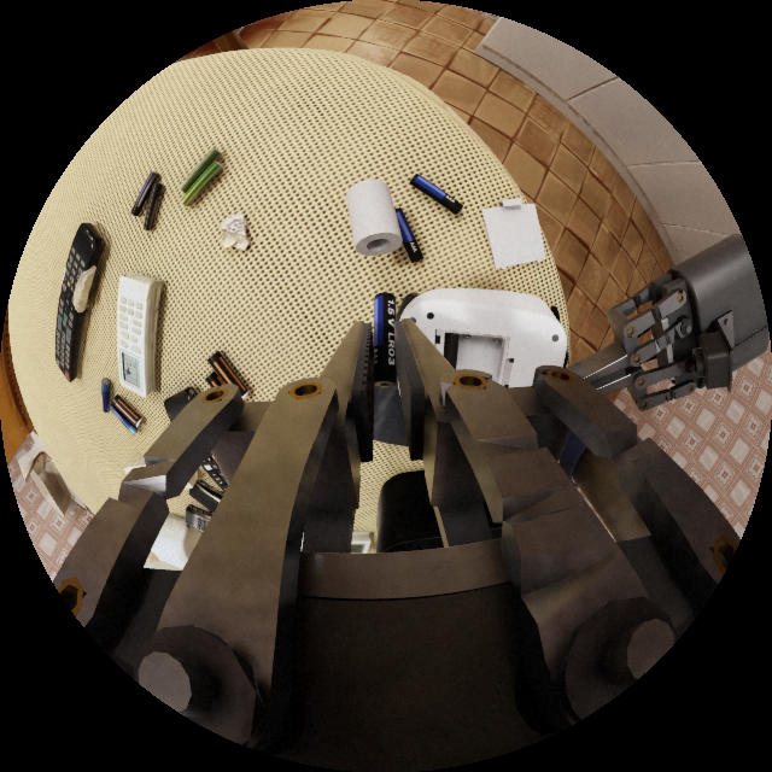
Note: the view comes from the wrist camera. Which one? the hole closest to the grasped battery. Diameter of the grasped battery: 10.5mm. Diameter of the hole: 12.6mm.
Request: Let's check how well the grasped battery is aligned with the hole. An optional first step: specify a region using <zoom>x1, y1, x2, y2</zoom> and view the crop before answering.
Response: <zoom>220, 210, 430, 420</zoom>
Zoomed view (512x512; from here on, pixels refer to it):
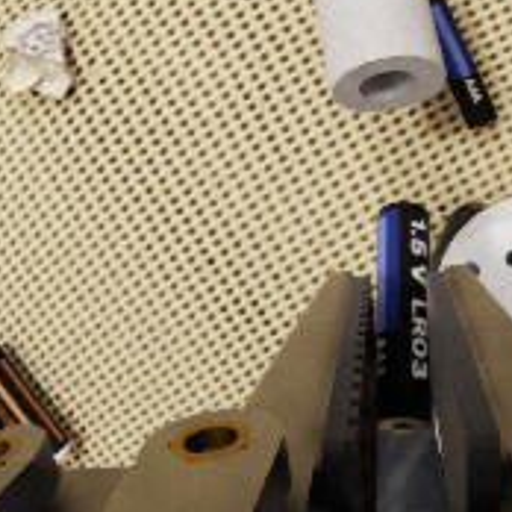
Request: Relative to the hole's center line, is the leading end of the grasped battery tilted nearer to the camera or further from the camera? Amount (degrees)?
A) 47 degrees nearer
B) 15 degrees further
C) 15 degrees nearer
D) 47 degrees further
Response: B
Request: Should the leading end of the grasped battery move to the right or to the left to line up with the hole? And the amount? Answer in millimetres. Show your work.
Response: Leading end at (403, 213), hole at (389, 85)
Gap along the axis ≈ 29.5 mm
Pushed straight in, it lands at (378, 86)
Its miss has a component of 10.8 px to the left
Scale that way ≈ 4.76 px/mm
Offset = 10.8 / 4.76 = 2.3 mm
Answer: Right, 2.3 mm
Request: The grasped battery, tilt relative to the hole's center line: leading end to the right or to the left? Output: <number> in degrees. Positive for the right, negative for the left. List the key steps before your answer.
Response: Leading end at (403, 213)
30 mm back along its center line: (403, 354)
If it were straight, that would be at (431, 360)
The difference has a component of 25.3 px to the left
At about 5.36 px/mm, that's 25.3 / 5.36 = 4.7 mm
Its tail end leans asin(4.7 / 30) = 9° that way, so its leading end points to the right
Answer: 9
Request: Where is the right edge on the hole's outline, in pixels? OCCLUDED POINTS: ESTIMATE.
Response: (418, 80)
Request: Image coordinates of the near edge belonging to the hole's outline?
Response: (386, 71)
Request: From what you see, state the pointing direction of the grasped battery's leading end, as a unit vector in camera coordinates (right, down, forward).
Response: [0.00, -0.97, 0.23]
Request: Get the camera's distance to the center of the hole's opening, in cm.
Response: 14.4 cm
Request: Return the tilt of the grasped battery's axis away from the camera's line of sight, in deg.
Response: 58 degrees
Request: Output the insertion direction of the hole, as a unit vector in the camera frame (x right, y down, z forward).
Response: [-0.18, -0.98, -0.02]
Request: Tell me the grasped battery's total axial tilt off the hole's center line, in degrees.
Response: 18 degrees
